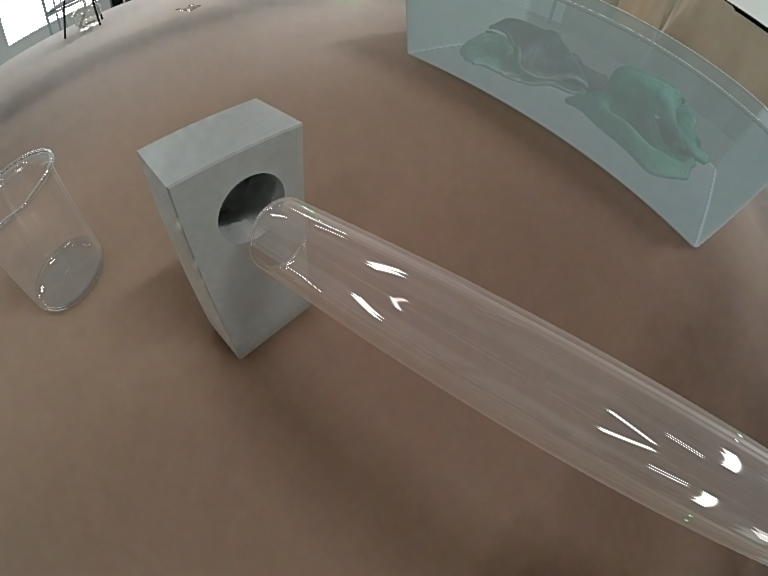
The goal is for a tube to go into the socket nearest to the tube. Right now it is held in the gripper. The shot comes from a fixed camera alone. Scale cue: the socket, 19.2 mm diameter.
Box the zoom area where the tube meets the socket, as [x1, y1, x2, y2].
[160, 100, 560, 500]
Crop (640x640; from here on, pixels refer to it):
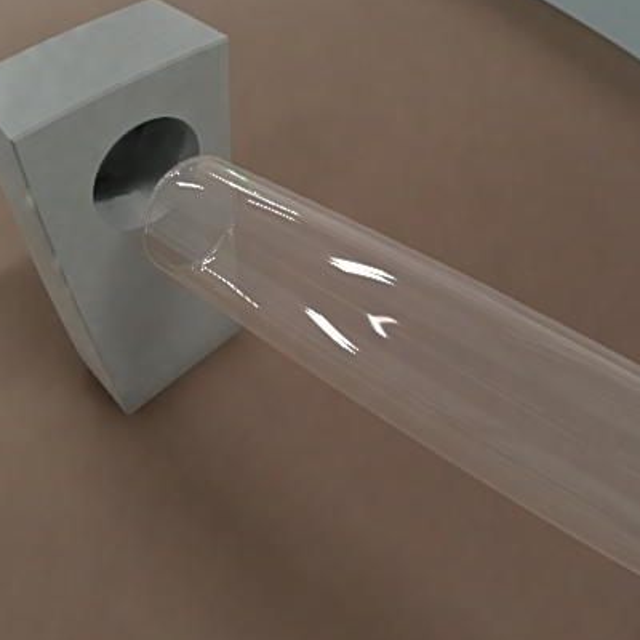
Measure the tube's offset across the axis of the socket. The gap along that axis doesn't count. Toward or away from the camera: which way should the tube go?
Toward the camera
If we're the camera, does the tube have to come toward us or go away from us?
toward us
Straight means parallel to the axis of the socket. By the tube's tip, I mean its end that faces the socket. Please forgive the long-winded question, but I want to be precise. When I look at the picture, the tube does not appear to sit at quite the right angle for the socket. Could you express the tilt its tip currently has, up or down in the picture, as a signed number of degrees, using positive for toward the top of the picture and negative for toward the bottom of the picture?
-8°
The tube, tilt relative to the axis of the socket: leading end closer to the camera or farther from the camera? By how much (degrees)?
9° farther
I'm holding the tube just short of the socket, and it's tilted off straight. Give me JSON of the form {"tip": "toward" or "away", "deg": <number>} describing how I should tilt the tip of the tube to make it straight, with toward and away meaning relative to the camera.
{"tip": "toward", "deg": 9}
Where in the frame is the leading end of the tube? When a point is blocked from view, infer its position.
(192, 214)
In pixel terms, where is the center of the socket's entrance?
(148, 175)
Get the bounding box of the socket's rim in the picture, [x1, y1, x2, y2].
[92, 117, 199, 230]
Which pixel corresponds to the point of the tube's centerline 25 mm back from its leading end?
(321, 288)
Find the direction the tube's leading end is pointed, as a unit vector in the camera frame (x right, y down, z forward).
[-0.78, -0.44, 0.45]
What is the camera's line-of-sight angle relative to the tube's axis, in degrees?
45
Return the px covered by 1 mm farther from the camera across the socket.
4.5
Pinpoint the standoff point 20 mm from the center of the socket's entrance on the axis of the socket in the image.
(233, 250)
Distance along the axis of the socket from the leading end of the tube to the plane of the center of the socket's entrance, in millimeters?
8.8 mm
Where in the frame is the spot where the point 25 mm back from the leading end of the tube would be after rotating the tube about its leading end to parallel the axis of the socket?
(314, 320)
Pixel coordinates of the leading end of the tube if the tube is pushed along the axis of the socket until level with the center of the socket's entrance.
(158, 184)
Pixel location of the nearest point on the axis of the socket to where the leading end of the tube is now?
(182, 205)
